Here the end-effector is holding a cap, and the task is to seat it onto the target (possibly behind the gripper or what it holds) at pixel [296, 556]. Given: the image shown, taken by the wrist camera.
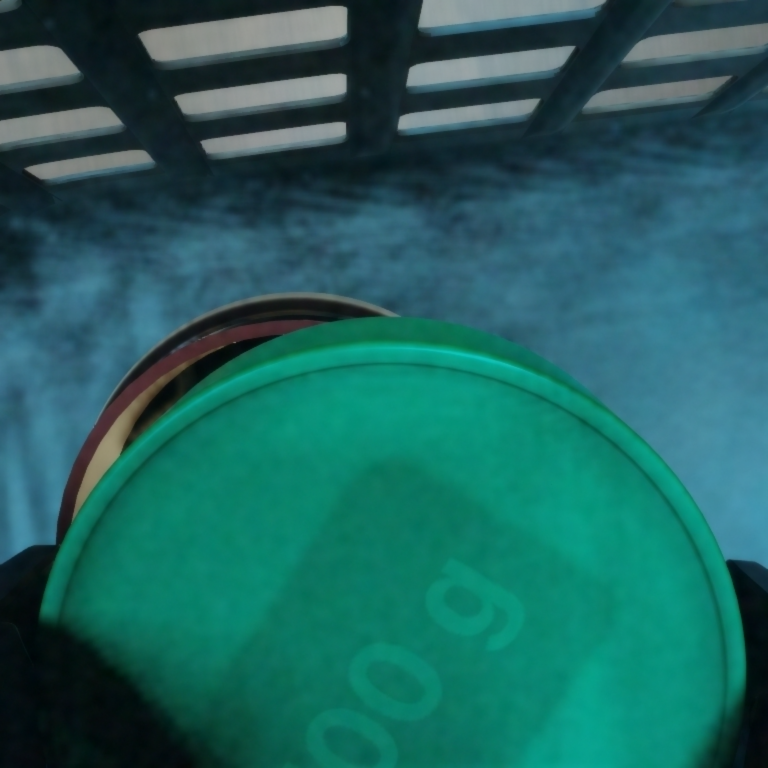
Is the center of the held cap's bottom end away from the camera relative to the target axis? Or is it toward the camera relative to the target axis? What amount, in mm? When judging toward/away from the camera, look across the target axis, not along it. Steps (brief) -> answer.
Leading end at [388, 609], target at [296, 556]
Gap along the axis ≈ 10.0 mm
Pushed straight on, it lands at [383, 583]
Its miss has a component of 31.8 px away from the camera
Scale that way ≈ 7.79 px/mm
Offset = 31.8 / 7.79 = 4.1 mm
Final answer: away, 4.1 mm
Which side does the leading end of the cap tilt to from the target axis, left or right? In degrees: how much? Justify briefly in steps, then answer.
Leading end at [388, 609]
10 mm back along its center line: [389, 649]
If it were straight, that would be at [395, 642]
The difference has a component of 6.8 px left
At about 9.65 px/mm, that's 6.8 / 9.65 = 0.7 mm
Its rear end leans asin(0.7 / 10) = 4° that way, so its leading end points right
Final answer: right, 4°
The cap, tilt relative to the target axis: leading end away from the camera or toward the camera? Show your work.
If it were straight, the cap would be seen about 19° from end-on
It's seen about 23° from end-on
Its rear end leans 23 - 19 = 4° away from the camera, so its leading end points toward the camera
Final answer: toward
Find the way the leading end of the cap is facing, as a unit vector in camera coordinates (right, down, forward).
[0.00, -0.15, 0.99]
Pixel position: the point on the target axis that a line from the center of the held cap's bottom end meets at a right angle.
[293, 580]
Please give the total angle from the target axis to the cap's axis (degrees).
6°
